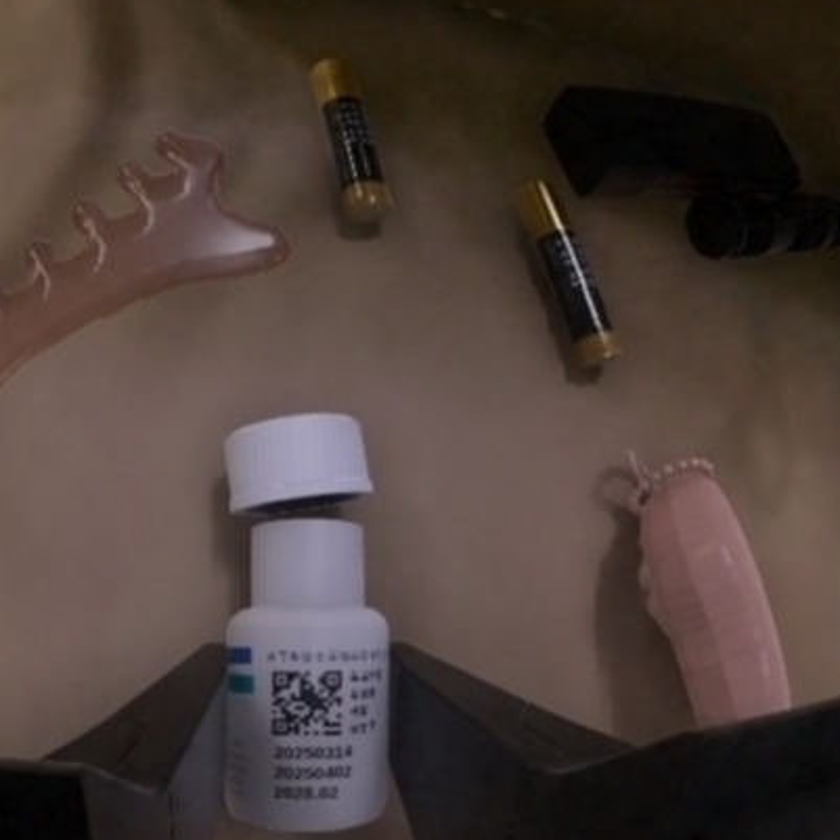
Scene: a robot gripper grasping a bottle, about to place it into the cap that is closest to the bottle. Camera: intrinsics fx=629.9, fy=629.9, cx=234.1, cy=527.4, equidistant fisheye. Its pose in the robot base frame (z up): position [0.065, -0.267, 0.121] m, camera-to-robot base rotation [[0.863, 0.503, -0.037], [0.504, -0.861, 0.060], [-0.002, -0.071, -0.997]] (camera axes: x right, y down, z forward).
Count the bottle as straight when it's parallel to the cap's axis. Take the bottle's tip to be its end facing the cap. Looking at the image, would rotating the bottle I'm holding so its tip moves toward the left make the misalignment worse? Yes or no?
No
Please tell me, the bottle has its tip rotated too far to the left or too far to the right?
Too far to the right.
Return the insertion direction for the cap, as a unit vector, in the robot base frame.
[-0.61, 0.79, 0.00]
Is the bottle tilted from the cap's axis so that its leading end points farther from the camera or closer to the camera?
farther
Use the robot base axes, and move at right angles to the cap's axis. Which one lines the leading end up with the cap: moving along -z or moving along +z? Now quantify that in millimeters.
Can't tell exactly from this view: somewhere between 7.0 mm -z and 4.0 mm +z. I'd look again from closer, or from another side.
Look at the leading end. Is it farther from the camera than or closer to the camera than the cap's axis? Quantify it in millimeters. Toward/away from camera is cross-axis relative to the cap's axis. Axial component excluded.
Can't tell exactly from this view: probably between 10.0 mm closer and 6.0 mm farther. A closer look or another angle would help.
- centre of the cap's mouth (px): (302, 504)
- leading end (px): (307, 530)
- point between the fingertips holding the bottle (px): (292, 672)
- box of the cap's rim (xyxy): [241, 493, 362, 513]
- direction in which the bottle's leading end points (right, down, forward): [0.01, -0.98, 0.19]
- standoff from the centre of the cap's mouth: 4.6 mm
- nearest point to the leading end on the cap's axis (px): (305, 530)
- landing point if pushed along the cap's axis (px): (303, 503)
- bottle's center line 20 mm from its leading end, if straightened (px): (322, 645)
